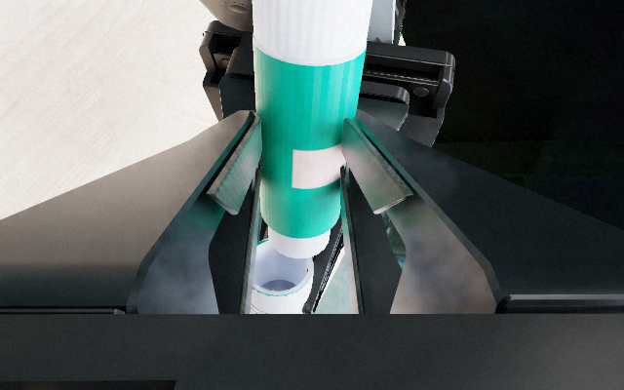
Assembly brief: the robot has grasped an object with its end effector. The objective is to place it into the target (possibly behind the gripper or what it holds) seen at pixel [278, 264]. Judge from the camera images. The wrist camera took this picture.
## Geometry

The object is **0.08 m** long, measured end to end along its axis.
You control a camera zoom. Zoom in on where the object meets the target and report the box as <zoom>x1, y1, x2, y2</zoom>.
<zoom>110, 20, 430, 340</zoom>
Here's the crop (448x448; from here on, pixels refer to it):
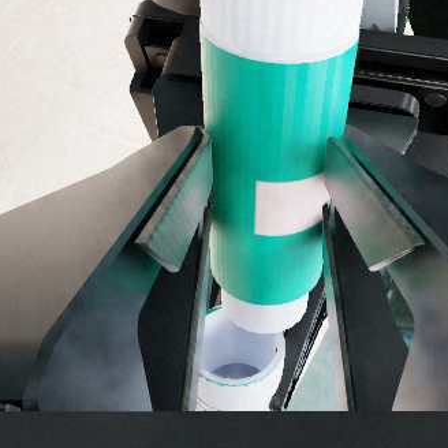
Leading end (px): [264, 298]
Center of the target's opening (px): [235, 341]
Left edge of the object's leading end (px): [221, 297]
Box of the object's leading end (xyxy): [221, 266, 306, 333]
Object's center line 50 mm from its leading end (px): [275, 113]
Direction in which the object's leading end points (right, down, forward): [-0.06, 0.70, 0.72]
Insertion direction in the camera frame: [-0.05, 0.68, 0.73]
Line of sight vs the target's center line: 33.7 deg
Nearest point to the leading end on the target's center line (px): [234, 304]
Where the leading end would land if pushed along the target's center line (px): [262, 334]
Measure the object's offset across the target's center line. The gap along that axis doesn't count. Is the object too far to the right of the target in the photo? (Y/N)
Y
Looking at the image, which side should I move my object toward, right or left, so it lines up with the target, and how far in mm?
Left, 6.8 mm
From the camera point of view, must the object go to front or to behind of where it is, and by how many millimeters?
To front, 2.0 mm
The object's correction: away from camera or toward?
Toward the camera.
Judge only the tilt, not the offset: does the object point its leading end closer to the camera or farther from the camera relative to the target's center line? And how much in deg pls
Closer, 0.9 deg
